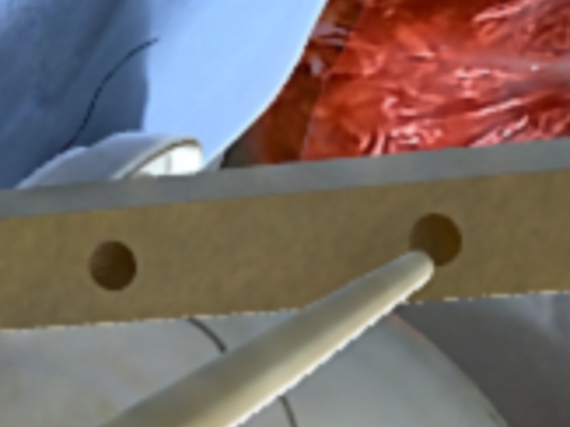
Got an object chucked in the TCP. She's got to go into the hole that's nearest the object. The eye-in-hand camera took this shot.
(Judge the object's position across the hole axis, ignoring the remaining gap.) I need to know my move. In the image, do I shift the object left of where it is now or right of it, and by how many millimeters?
Left of it, 3.3 mm
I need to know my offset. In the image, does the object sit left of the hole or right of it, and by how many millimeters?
Right of it, 3.3 mm
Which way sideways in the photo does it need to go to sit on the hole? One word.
left
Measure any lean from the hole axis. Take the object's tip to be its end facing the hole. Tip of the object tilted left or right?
Right
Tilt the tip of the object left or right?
Left
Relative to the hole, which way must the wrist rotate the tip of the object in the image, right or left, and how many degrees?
Left, 3 degrees
